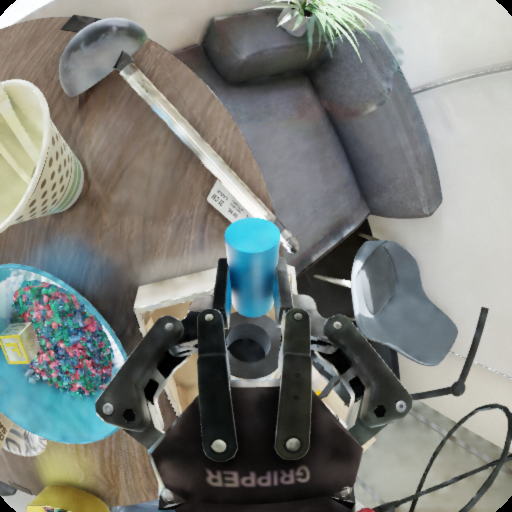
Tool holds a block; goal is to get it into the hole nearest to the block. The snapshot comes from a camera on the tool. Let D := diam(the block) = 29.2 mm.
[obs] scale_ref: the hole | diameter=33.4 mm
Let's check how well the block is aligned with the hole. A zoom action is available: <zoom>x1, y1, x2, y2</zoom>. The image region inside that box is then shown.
<zoom>160, 190, 370, 400</zoom>
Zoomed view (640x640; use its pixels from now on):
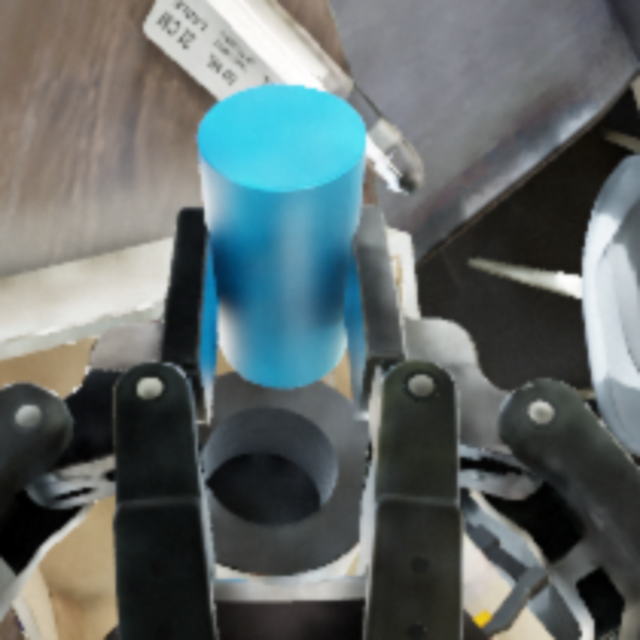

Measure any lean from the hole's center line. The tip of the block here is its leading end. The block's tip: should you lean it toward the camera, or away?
toward

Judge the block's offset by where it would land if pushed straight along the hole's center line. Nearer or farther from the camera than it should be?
farther

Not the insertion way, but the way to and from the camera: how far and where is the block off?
17.9 mm too far from the camera

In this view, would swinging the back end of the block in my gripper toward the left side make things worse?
Yes

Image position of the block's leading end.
(283, 336)

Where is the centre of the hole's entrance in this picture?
(270, 463)

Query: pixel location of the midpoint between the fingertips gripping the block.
(282, 237)

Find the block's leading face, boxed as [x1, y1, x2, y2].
[220, 287, 347, 389]

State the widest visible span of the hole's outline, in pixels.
135

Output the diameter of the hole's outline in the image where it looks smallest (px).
118

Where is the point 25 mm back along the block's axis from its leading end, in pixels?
(283, 264)

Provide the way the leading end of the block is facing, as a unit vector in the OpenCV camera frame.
[0.00, 0.72, 0.69]

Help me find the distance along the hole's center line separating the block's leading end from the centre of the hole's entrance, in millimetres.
29.5

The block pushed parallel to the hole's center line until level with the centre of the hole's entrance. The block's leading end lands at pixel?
(271, 402)

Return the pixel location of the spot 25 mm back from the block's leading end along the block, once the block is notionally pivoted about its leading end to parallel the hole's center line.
(297, 263)
